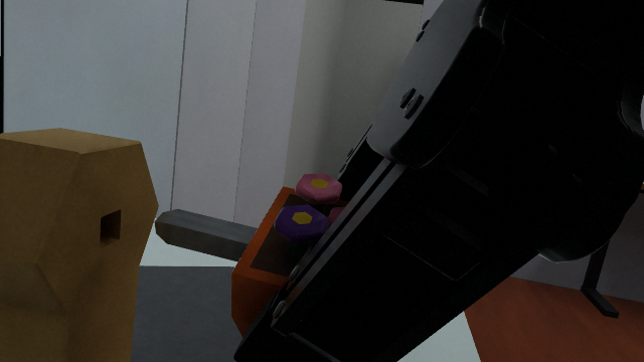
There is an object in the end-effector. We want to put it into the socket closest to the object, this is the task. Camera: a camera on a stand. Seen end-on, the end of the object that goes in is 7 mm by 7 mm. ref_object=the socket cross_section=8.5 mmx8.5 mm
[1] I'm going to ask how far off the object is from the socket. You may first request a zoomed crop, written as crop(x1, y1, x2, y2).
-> crop(50, 110, 290, 350)
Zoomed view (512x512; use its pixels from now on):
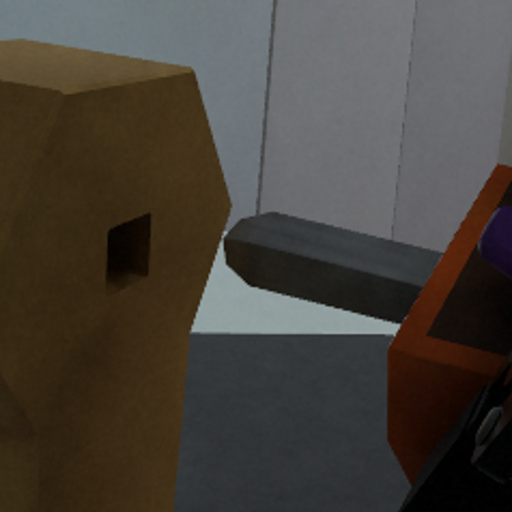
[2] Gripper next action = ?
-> Swing the object's back end 3° up in the image, pivoting on its leading end. Turn it 21° clockwise, as seen from its back end. Shift the object 4 mm down in the image and 4 mm closer to the camera. Then slide it straight in.
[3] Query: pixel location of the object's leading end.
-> (231, 241)
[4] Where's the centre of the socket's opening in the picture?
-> (129, 253)
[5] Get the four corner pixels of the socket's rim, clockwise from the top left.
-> (108, 229), (151, 211), (148, 276), (105, 298)
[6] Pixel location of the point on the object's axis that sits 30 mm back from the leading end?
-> (462, 298)
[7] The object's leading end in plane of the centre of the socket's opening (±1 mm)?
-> No
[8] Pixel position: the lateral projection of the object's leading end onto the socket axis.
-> (208, 269)
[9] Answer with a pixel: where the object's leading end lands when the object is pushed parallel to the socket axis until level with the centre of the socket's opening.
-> (155, 226)
